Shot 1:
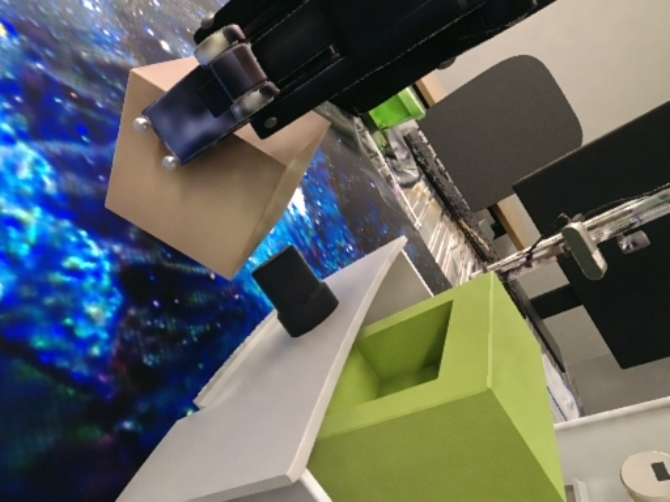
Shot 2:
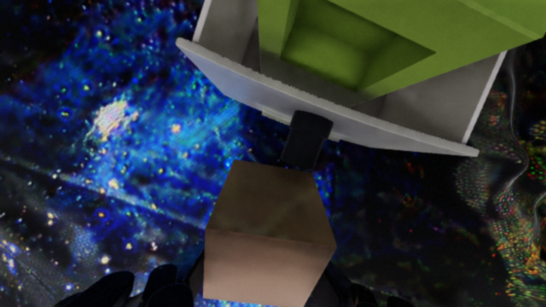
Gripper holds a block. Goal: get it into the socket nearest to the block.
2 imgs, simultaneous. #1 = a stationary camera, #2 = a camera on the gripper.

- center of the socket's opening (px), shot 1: (385, 356)
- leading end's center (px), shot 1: (283, 198)
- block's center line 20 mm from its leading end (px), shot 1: (242, 174)
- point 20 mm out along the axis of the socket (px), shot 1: (360, 320)
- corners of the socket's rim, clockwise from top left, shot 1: (352, 342), (453, 299), (437, 378), (307, 422)
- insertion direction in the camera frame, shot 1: [0.55, 0.83, 0.11]
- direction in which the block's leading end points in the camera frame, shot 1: [0.85, 0.52, 0.06]
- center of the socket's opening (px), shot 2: (335, 56)
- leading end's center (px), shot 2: (273, 192)
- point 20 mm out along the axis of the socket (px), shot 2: (321, 91)
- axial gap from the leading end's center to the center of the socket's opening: 83.0 mm
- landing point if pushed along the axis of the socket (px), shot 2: (330, 54)
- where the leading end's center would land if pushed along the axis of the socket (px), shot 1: (387, 352)
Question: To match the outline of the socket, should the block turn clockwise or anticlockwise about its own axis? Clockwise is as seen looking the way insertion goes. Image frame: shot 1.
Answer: anticlockwise
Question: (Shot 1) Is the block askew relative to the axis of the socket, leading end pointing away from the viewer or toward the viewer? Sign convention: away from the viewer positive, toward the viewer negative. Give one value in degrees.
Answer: -3
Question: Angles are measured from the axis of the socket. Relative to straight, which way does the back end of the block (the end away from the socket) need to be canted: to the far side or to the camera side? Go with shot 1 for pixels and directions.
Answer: Camera side
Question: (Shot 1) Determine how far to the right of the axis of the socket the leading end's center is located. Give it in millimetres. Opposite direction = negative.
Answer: 1.8
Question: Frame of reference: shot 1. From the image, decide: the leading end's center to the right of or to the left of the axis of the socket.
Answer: right
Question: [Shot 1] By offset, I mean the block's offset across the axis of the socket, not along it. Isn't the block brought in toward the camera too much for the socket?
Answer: No
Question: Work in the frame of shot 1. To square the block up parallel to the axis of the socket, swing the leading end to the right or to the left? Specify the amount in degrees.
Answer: 25° left
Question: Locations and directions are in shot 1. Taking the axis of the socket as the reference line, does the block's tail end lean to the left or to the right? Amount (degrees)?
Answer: 25° left
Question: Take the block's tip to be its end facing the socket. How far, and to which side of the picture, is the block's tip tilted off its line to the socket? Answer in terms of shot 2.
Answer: 6° to the left
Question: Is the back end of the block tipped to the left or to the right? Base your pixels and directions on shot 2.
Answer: right
